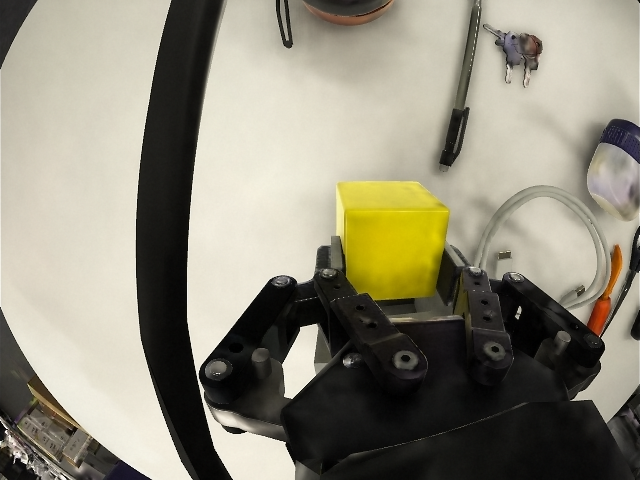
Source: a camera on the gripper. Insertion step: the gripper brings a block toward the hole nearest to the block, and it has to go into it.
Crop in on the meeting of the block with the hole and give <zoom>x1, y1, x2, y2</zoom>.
<zoom>280, 160, 530, 410</zoom>
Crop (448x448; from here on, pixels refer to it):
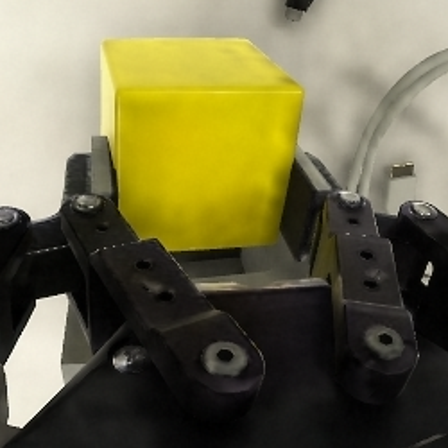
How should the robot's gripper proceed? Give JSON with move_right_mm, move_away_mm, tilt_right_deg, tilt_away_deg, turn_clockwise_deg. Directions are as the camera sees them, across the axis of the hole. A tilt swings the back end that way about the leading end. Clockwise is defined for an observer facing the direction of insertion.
{"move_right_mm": -0.2, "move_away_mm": 3.5, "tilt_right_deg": -7, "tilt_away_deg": 3, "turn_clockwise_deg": 6}
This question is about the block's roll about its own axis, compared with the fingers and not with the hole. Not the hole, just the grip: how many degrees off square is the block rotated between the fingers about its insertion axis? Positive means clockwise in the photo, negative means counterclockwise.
-3°
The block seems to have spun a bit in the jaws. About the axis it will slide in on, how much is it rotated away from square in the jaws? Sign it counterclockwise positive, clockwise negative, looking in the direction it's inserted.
3°
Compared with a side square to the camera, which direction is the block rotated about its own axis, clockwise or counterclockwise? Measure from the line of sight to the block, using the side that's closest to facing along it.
counterclockwise
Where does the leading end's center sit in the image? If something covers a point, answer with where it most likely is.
[182, 207]
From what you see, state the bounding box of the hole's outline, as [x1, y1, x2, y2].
[106, 193, 272, 285]
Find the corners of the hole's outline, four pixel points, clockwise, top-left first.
[109, 205], [241, 193], [272, 270], [106, 285]
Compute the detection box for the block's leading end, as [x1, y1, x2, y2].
[100, 168, 278, 257]
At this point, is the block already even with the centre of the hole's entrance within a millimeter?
no
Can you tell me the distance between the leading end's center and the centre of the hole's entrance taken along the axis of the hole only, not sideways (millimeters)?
12.9
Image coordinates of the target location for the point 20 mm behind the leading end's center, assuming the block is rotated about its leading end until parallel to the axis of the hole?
[179, 151]
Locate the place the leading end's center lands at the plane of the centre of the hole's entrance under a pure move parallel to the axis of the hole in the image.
[183, 240]
